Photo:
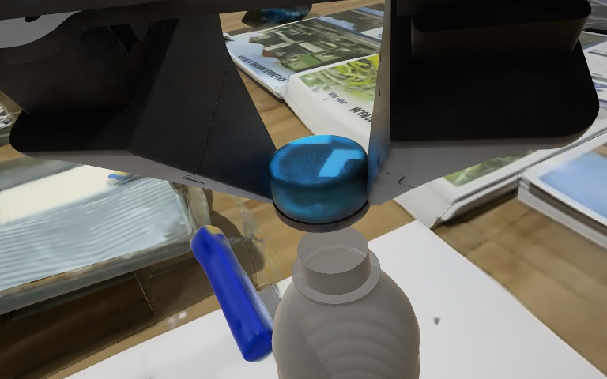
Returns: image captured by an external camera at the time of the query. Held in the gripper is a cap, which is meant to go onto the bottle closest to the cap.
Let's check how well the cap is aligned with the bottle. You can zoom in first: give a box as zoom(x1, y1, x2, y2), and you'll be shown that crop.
zoom(260, 70, 450, 260)
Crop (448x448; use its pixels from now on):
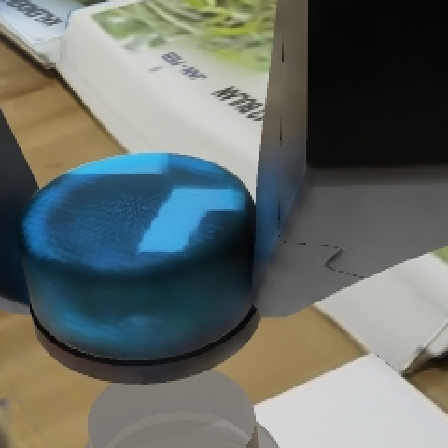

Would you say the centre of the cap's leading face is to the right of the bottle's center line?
no

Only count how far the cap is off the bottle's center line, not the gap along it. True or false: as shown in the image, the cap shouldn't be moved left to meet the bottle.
True

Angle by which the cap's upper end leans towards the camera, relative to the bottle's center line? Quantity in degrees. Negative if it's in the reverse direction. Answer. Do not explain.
0.7

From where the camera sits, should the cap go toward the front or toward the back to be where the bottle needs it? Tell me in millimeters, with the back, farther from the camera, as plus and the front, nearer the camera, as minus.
+2 mm

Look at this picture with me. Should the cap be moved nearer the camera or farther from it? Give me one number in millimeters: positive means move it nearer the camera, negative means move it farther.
-2 mm

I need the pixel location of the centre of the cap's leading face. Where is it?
[146, 305]

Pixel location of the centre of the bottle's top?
[170, 417]

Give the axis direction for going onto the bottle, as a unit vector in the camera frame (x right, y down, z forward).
[0.11, 0.80, 0.58]

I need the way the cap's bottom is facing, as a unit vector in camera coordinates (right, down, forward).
[0.12, 0.80, 0.59]

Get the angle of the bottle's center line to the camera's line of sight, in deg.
45.7 degrees

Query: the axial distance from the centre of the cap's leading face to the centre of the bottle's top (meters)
0.024 m

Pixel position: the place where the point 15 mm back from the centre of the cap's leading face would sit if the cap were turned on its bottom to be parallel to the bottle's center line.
[136, 213]

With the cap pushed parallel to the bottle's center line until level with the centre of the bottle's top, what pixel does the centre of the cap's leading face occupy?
[160, 429]
